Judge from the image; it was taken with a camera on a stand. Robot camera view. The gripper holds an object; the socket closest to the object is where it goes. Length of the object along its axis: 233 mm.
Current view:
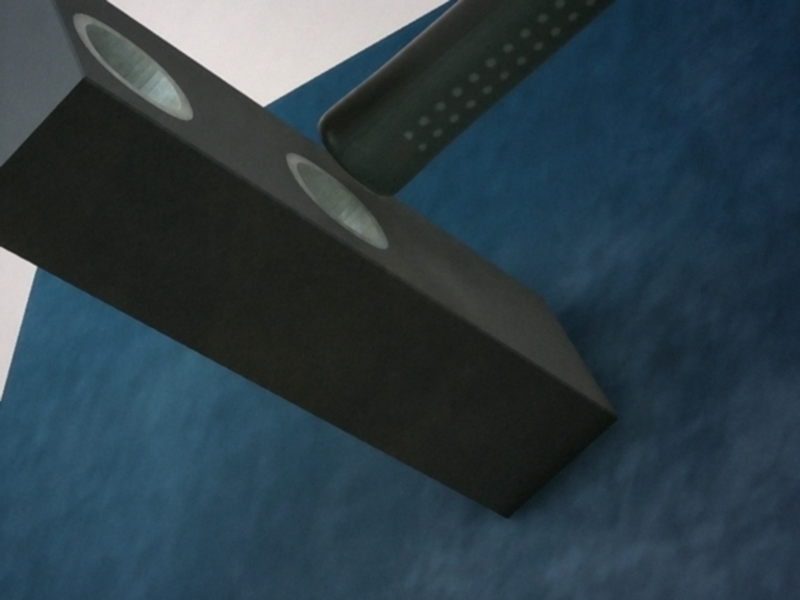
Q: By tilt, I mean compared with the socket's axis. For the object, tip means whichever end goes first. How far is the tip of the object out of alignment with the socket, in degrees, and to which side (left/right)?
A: 4 degrees, left
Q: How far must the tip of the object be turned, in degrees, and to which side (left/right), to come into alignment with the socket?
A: 4 degrees, right
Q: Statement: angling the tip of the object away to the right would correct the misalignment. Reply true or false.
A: true
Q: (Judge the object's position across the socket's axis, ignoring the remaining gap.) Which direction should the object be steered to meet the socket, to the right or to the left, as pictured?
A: It should be steered to the right.
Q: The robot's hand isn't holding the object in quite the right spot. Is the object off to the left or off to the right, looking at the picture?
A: It's off to the left.
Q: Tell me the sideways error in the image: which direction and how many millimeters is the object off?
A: Left, 4 mm
